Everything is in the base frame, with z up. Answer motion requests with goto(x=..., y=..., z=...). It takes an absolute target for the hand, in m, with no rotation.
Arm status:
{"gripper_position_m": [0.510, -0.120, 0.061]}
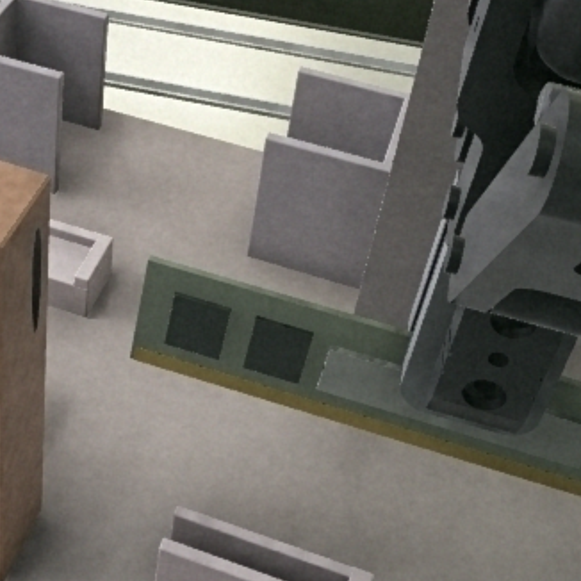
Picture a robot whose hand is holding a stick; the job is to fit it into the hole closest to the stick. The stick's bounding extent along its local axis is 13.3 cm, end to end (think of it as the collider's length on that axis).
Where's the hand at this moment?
[0.510, -0.120, 0.061]
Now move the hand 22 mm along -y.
goto(x=0.510, y=-0.142, z=0.061)
